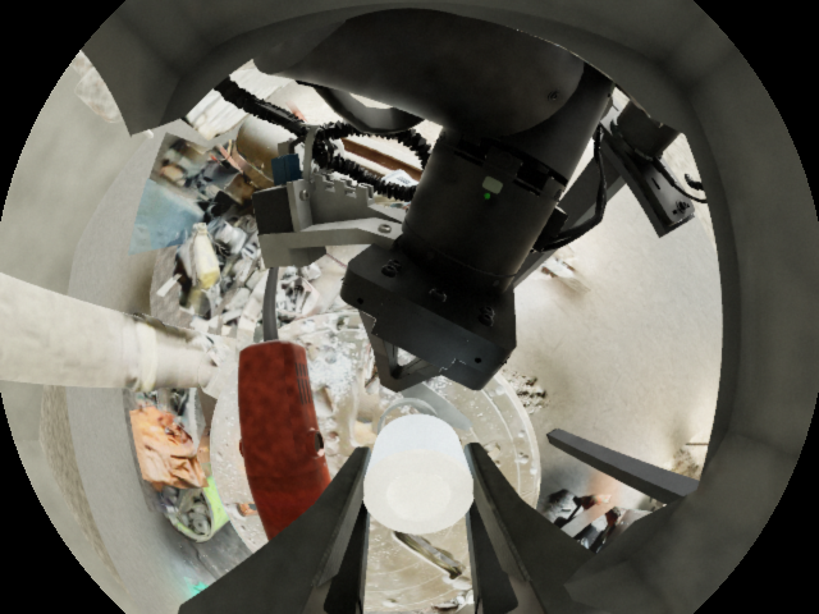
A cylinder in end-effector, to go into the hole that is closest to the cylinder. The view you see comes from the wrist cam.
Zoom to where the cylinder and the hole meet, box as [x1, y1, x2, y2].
[340, 350, 540, 550]
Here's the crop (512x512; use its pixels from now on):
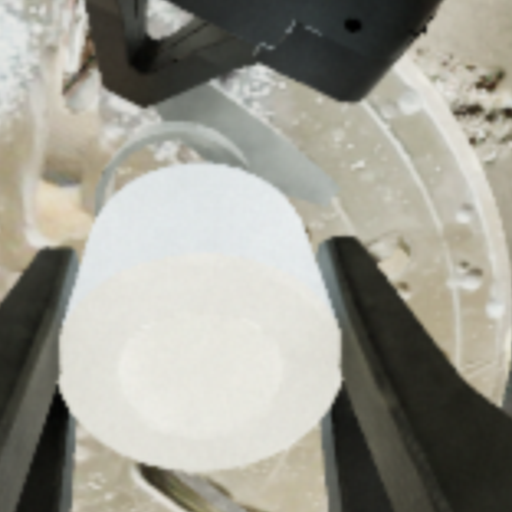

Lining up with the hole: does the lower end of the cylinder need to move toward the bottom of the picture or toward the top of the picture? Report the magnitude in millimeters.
down, 6.2 mm

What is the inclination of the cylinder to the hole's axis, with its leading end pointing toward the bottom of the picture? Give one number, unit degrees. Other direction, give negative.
-11

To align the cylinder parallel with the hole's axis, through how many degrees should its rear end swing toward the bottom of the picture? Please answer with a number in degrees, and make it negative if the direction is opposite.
-11

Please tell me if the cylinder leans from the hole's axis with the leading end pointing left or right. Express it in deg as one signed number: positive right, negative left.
-1
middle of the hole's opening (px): (175,211)
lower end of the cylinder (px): (197,259)
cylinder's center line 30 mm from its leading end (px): (200,369)
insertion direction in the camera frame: [0.03, 0.21, 0.98]
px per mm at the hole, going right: 4.2
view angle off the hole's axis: 13 deg
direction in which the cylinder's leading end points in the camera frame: [0.01, 0.01, 1.00]

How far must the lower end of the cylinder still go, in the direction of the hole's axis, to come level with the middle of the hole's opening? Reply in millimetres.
Unclear when looking along the axis: roughly 48 to 67 mm. A look from the side would settle it.
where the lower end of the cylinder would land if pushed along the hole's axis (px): (199,186)
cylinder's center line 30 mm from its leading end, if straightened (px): (195,328)
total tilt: 11 deg
